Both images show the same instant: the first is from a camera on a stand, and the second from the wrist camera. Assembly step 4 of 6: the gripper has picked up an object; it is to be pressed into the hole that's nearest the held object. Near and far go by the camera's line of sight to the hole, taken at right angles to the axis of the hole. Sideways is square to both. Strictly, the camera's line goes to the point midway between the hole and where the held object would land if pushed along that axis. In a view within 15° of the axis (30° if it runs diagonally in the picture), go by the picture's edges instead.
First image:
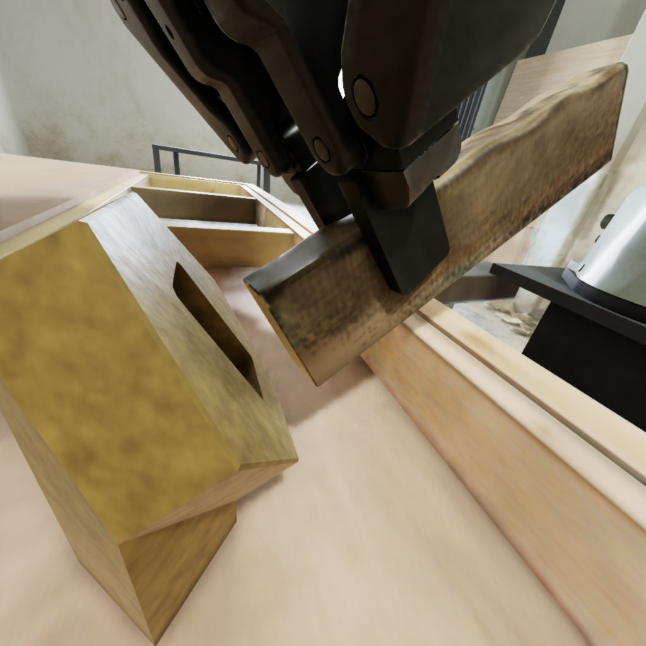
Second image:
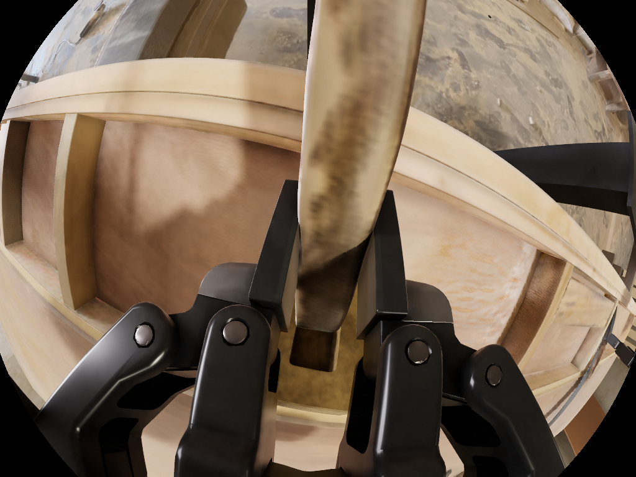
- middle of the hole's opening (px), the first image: (221, 332)
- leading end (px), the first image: (280, 335)
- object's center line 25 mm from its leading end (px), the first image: (344, 290)
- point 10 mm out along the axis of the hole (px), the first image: (254, 313)
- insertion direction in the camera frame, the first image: [-0.86, 0.50, -0.09]
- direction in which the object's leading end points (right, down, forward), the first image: [-0.79, 0.57, -0.23]
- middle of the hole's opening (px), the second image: (318, 330)
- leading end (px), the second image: (322, 295)
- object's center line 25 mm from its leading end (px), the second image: (330, 257)
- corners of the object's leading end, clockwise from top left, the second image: (308, 262), (346, 268), (340, 334), (293, 326)
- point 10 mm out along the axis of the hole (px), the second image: (324, 322)
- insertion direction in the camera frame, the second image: [-0.25, 0.70, 0.67]
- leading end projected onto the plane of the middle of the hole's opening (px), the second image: (316, 308)
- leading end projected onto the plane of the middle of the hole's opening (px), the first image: (243, 356)
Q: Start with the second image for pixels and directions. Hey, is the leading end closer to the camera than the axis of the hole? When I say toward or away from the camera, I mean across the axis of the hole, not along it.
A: no
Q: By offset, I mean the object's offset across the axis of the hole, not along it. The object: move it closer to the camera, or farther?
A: Closer
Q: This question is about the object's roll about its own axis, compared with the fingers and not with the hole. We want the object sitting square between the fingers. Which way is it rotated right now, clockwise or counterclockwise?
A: Right now it's rotated clockwise, by 3°.
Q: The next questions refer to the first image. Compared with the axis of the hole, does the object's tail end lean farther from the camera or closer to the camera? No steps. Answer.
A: farther
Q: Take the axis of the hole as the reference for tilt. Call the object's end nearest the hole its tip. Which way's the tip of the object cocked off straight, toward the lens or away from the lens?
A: Toward
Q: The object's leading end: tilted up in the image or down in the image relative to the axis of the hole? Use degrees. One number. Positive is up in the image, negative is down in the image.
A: -4
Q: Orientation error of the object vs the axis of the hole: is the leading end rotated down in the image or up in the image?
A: down
